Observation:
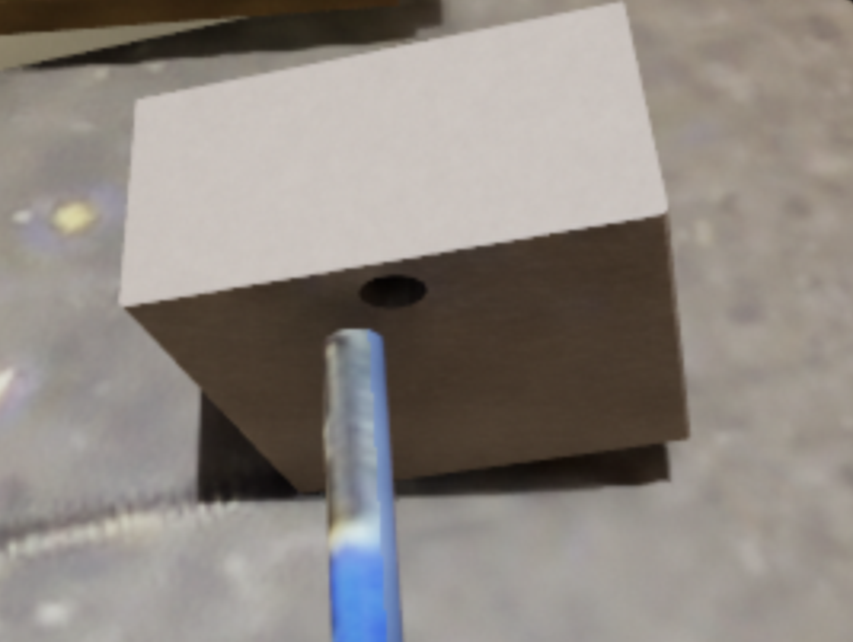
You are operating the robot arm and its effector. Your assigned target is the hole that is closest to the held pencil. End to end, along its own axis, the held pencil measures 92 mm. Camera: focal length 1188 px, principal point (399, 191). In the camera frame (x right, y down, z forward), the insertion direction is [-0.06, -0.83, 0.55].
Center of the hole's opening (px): (392, 292)
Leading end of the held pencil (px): (352, 344)
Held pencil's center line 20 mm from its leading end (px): (359, 485)
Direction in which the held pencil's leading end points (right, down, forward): [-0.07, -0.80, 0.60]
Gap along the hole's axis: 5 mm
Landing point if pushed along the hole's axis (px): (351, 310)
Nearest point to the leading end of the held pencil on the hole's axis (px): (394, 326)
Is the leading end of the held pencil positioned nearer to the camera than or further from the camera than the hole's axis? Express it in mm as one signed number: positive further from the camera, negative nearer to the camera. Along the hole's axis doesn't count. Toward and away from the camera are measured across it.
+5
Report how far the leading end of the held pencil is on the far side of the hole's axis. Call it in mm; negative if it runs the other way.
+5
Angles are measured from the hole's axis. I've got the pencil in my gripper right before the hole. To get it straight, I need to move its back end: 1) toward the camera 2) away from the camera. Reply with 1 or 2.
2
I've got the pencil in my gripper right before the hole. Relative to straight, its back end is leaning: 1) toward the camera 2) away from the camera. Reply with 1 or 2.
1
